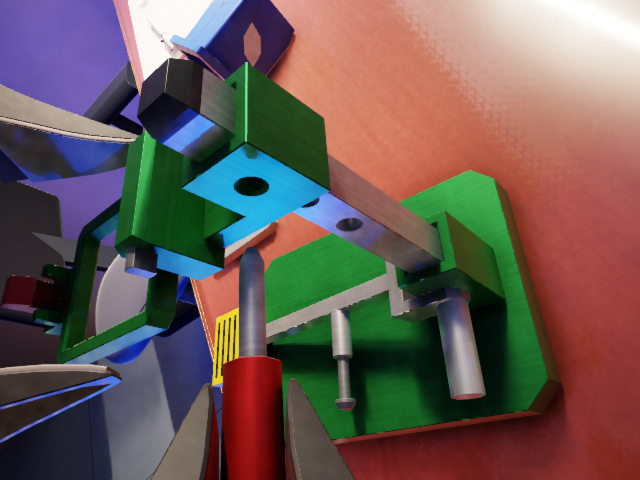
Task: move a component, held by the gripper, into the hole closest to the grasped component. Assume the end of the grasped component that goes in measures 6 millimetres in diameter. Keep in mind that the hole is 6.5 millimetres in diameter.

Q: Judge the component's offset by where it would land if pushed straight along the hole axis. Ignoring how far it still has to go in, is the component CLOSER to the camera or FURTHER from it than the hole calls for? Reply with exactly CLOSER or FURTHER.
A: FURTHER

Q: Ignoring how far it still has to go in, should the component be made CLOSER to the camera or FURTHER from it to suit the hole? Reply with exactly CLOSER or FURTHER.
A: CLOSER

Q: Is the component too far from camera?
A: Yes

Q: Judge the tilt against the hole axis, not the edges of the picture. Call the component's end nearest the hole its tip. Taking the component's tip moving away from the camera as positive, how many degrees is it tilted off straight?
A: 5°

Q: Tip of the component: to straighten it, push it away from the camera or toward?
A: Toward
